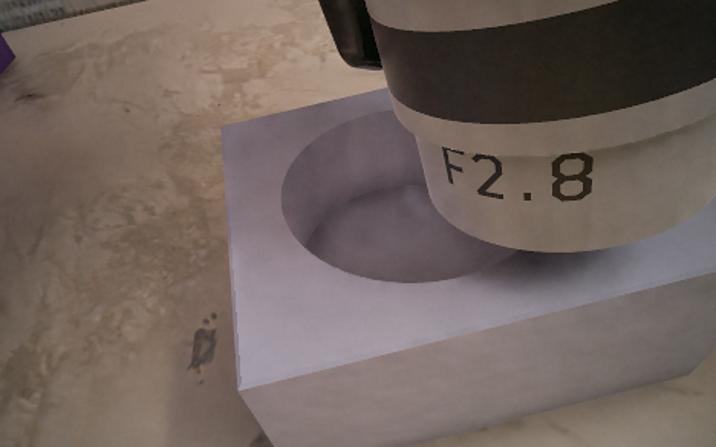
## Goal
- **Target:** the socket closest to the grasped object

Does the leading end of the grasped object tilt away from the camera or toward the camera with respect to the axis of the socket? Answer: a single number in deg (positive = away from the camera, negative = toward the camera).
-2
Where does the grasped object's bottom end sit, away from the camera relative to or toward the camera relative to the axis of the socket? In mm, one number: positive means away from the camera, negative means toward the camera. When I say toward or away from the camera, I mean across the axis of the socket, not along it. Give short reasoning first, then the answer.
Leading end at (558, 161), socket at (407, 179)
Gap along the axis ≈ 10.3 mm
Pushed straight in, it lands at (546, 201)
Its miss has a component of 10.2 px toward the camera
Scale that way ≈ 3.05 px/mm
Offset = 10.2 / 3.05 = 3.3 mm
=> -3.3
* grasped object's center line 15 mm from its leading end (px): (557, 88)
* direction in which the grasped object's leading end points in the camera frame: [0.33, 0.71, 0.62]
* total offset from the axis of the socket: 29.3 mm
